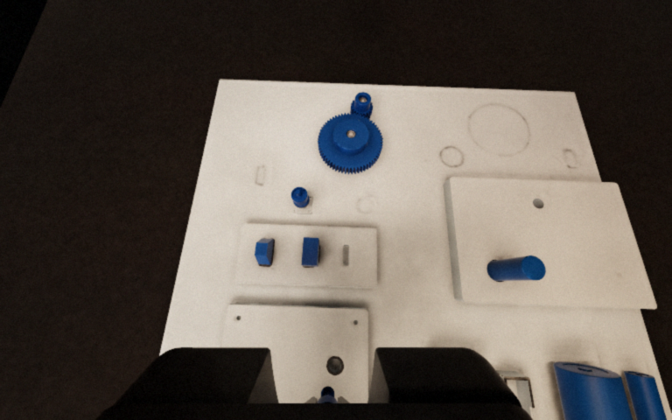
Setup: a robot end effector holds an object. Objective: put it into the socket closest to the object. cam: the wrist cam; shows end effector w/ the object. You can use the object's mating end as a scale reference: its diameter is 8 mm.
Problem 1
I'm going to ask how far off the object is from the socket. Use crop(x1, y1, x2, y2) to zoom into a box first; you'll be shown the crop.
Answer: crop(290, 320, 390, 420)
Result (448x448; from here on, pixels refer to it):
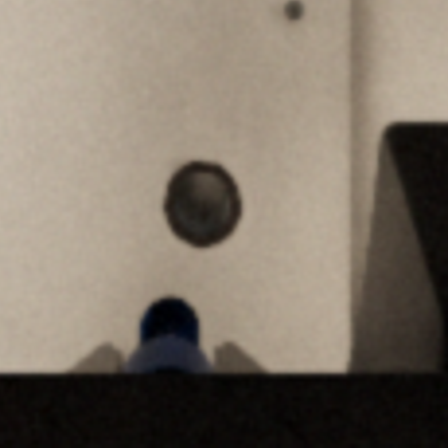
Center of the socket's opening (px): [202, 204]
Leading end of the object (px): [169, 329]
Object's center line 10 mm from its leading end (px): [168, 366]
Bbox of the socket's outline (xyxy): [174, 172, 229, 235]
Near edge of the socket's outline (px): [203, 172]
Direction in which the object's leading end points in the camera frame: [-0.02, 0.27, 0.96]
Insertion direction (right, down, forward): [-0.01, 0.29, 0.96]
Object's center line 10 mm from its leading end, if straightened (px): [167, 364]
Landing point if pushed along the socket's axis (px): [174, 244]
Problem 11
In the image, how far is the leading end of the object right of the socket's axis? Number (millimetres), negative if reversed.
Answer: -4.5
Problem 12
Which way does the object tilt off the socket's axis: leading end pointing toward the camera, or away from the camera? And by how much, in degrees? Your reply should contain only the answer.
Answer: Toward, 1 degree
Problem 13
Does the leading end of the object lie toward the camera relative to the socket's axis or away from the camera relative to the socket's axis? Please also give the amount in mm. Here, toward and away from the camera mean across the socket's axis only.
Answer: Away, 5.8 mm
